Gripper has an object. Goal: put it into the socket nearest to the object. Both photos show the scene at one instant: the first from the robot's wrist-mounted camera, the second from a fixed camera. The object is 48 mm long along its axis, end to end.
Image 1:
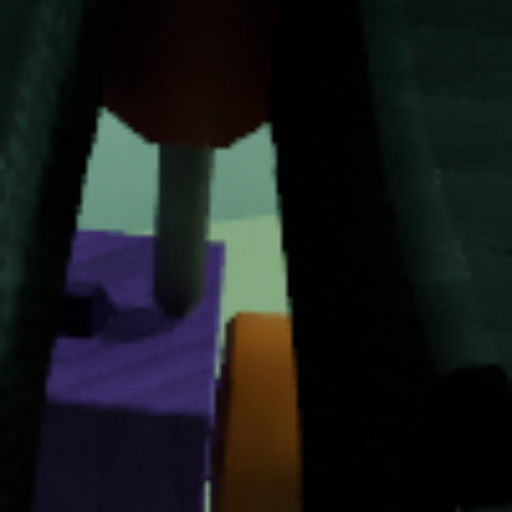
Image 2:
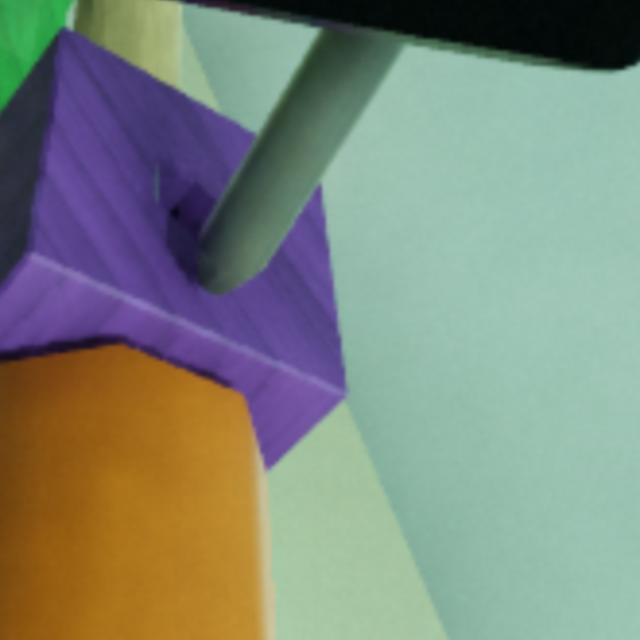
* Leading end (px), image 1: [176, 312]
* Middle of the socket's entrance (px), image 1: [68, 308]
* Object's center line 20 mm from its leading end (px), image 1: [187, 133]
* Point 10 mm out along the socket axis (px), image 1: [72, 209]
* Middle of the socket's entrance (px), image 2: [202, 202]
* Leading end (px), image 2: [210, 285]
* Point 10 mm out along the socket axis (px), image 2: [292, 99]
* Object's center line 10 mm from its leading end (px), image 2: [285, 164]
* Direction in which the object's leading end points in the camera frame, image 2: [-0.53, 0.68, 0.50]
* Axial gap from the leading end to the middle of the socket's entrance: 0.6 mm
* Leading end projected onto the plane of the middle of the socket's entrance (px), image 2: [205, 291]
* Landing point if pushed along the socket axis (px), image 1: [175, 317]
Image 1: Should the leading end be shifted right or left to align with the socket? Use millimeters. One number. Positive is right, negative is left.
-8.5
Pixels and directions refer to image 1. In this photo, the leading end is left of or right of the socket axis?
Right
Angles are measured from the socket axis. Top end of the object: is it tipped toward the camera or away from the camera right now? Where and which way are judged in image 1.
toward
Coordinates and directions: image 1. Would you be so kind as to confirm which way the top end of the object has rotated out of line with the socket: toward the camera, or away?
Toward
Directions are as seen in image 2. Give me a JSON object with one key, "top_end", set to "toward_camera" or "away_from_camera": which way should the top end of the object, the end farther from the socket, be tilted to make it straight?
{"top_end": "away_from_camera"}
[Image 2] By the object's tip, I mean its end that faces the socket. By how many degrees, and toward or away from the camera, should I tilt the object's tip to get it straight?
3.6 degrees, toward the camera.
